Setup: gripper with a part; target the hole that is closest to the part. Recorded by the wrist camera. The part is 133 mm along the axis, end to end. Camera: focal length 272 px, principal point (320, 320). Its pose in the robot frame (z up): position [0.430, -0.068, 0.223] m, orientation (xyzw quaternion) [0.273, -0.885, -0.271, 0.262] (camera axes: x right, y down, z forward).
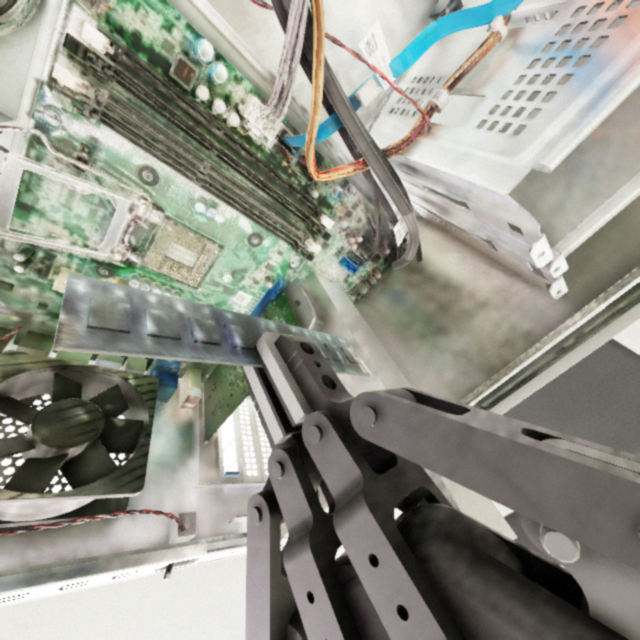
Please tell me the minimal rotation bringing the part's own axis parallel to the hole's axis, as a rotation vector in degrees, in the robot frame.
[0, 10, -3]
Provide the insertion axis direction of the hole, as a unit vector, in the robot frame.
[-1.00, 0.00, 0.00]
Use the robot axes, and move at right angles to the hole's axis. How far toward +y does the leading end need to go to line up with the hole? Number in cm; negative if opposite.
1.61
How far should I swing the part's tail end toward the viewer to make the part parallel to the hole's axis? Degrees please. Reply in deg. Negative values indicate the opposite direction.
-7
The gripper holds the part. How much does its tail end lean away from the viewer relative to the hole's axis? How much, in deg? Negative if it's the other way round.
-7
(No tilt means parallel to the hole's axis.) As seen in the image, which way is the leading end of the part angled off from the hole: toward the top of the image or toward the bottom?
top
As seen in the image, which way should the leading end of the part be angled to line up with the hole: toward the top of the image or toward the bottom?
bottom
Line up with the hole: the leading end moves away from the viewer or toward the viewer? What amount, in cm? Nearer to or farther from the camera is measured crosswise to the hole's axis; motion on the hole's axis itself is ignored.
away, 0.52 cm
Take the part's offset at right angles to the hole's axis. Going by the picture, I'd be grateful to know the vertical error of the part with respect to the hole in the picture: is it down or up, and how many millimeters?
Up, 15.9 mm
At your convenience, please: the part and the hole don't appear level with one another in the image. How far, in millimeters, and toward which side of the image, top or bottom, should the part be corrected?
Toward the bottom, 15.9 mm
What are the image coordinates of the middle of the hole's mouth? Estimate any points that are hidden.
(348, 380)
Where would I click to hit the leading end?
(357, 356)
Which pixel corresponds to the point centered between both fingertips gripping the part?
(277, 360)
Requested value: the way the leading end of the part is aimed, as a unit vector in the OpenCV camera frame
[0.68, 0.19, 0.71]
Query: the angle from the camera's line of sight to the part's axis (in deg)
36°
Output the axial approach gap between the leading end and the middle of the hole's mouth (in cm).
0.50 cm
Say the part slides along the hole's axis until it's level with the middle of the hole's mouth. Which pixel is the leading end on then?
(362, 358)
